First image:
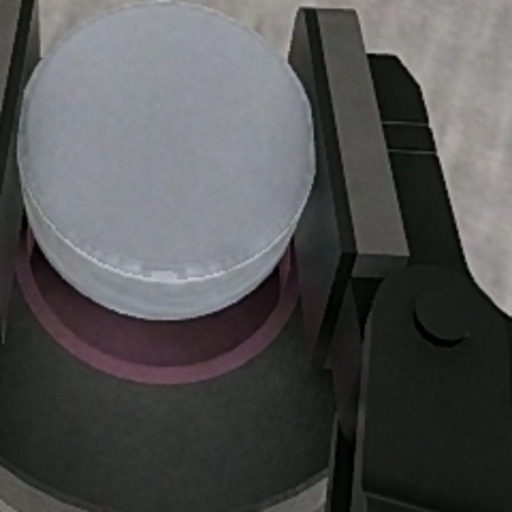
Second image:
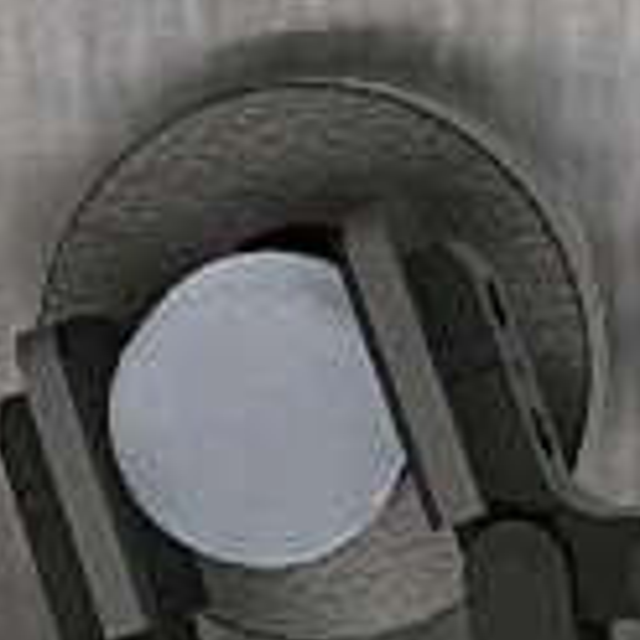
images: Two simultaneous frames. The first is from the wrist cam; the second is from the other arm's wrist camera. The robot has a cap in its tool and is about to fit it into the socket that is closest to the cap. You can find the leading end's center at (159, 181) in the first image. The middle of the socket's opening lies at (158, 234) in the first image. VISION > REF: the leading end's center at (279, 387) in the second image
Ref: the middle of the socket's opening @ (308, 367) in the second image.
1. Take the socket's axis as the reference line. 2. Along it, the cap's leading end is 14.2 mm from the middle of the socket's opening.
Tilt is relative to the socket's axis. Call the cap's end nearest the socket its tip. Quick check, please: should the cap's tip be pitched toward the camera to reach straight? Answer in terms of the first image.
Yes
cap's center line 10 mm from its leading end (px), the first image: (163, 149)
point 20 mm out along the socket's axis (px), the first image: (166, 151)
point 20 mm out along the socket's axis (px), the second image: (270, 387)
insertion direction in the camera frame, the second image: [0.19, -0.17, 0.97]
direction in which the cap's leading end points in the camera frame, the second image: [0.13, -0.33, 0.93]
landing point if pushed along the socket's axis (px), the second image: (306, 373)
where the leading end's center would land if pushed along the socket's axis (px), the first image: (153, 238)
